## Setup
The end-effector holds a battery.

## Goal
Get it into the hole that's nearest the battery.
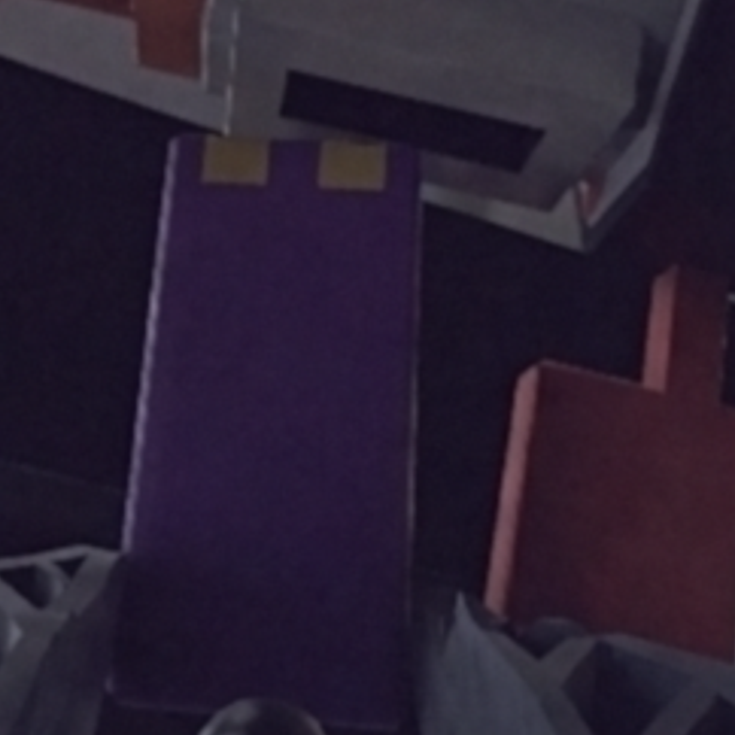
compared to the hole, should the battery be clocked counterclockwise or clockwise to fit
clockwise
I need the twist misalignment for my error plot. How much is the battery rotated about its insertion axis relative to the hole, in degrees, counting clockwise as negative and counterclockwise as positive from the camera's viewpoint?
8°
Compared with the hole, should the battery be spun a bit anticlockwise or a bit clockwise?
clockwise
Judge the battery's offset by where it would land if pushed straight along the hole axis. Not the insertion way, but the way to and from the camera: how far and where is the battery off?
2.3 mm too far from the camera
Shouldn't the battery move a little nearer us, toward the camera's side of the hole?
Yes
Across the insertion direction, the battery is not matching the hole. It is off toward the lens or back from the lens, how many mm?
Back from the lens, 2.3 mm.
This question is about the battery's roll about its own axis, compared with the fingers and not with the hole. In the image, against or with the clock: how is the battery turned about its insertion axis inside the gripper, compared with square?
against the clock
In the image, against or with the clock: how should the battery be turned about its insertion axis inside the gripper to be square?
with the clock
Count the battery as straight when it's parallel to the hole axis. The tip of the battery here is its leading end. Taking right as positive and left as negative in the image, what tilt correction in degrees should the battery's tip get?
9°
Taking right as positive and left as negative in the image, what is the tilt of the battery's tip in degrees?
-9°
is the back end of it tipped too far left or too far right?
right
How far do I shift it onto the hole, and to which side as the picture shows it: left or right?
9.6 mm to the right
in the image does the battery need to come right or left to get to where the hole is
right
